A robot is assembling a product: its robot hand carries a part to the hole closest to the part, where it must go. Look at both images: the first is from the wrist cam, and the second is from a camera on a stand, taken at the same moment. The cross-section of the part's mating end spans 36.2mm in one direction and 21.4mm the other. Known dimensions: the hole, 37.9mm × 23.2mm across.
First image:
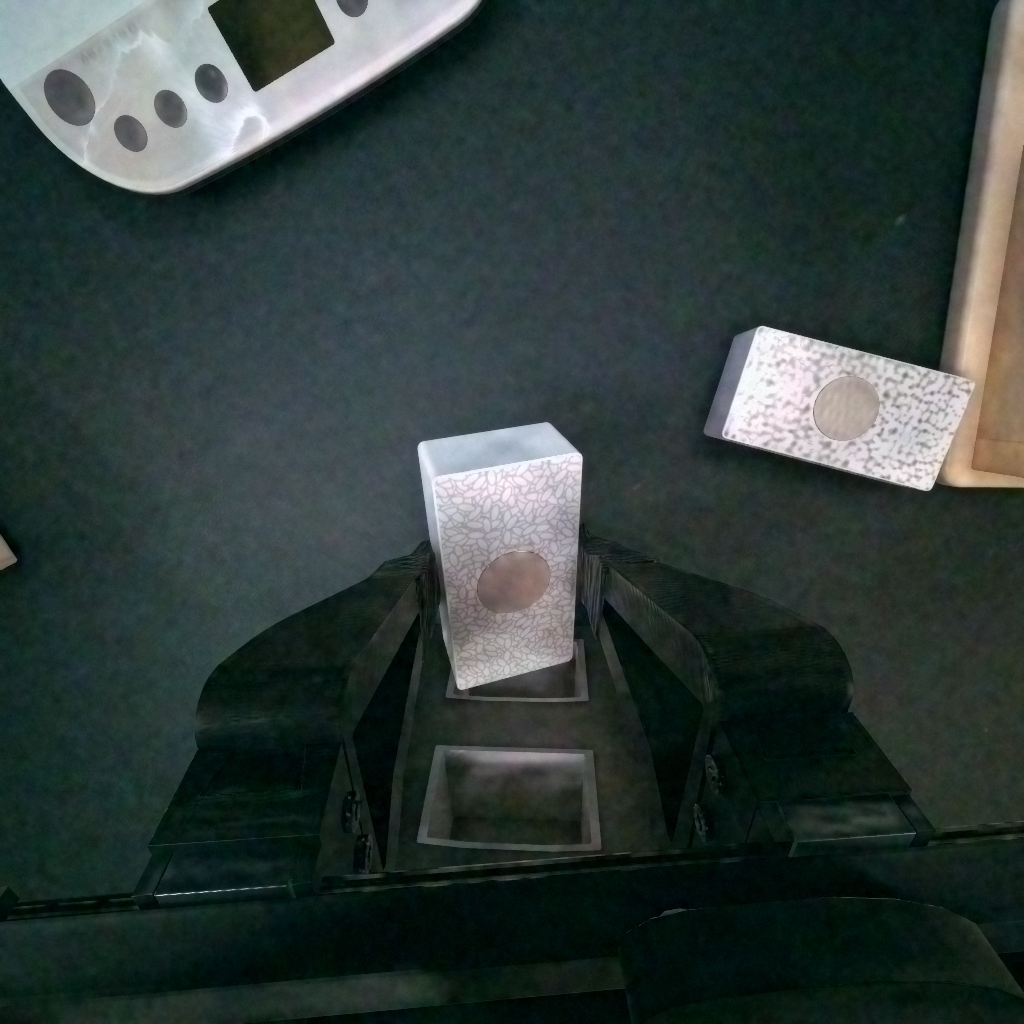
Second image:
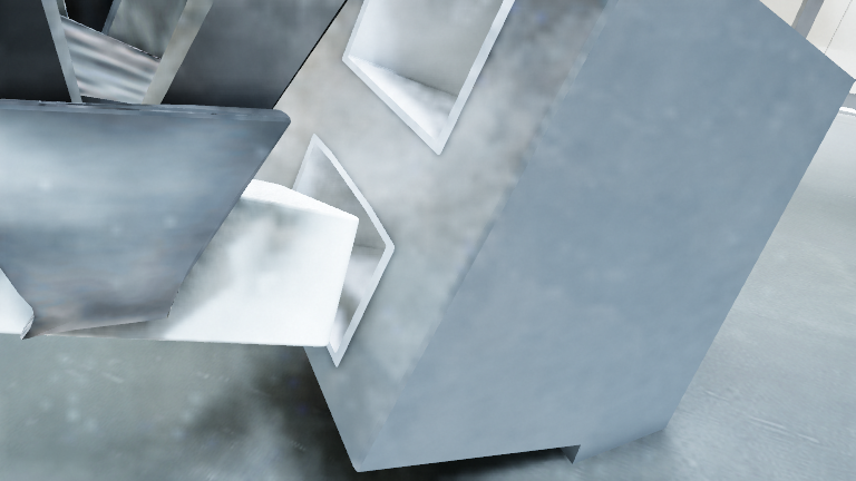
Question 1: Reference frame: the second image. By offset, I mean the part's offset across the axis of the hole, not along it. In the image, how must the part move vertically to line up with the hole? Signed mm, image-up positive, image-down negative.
+4 mm
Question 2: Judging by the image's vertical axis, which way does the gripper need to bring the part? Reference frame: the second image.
Up
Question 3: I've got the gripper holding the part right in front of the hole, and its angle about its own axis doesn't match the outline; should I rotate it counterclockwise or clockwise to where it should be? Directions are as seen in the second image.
Rotate it 20.7° clockwise.
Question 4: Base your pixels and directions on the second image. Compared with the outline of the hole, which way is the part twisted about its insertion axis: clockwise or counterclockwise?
It's twisted counterclockwise.
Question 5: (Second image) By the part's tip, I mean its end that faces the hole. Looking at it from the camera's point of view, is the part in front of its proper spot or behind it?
front
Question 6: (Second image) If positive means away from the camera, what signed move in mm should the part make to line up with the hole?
+2 mm
